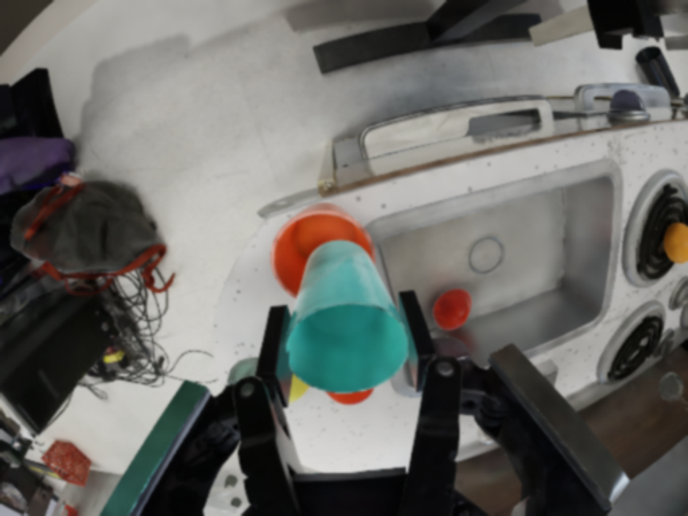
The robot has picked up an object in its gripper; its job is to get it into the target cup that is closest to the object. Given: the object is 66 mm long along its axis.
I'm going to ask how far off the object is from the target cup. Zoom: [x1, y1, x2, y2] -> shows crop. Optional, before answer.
[210, 210, 470, 470]
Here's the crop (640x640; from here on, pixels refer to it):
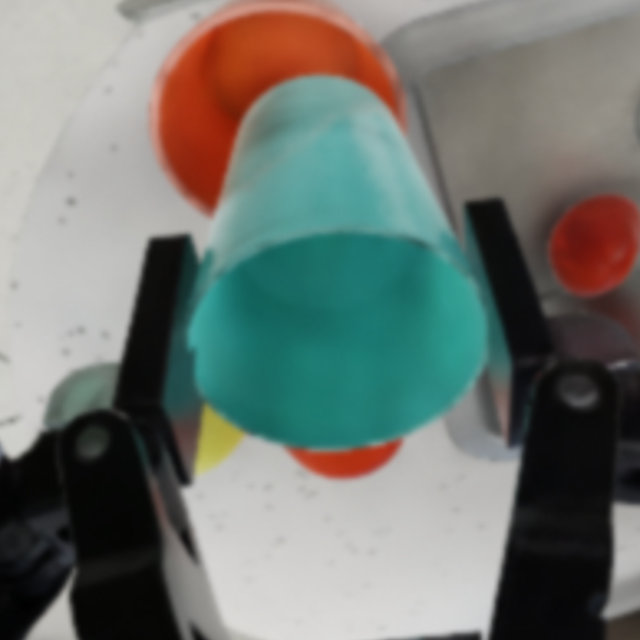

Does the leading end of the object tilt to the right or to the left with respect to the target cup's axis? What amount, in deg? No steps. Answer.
0.9 degrees left

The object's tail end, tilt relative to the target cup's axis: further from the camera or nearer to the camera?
further

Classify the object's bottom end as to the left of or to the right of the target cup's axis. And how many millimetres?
9 mm right

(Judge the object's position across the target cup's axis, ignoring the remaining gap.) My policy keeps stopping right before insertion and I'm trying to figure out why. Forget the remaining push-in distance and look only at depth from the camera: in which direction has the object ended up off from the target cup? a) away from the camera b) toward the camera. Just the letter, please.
a

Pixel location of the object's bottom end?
[318, 148]

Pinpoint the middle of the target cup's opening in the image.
[277, 127]

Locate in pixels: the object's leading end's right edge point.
[400, 146]

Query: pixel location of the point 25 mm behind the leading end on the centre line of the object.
[324, 209]

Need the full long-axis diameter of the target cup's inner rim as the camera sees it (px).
240

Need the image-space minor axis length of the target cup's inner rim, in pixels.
216

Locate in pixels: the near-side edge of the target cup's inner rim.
[275, 11]

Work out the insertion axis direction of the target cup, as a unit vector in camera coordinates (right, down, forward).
[-0.04, -0.41, 0.91]

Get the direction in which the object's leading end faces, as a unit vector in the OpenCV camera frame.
[-0.06, -0.45, 0.89]

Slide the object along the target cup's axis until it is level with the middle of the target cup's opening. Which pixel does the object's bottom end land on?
[318, 146]

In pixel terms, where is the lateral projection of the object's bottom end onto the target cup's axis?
[277, 129]

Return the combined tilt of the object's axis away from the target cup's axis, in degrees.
2.5
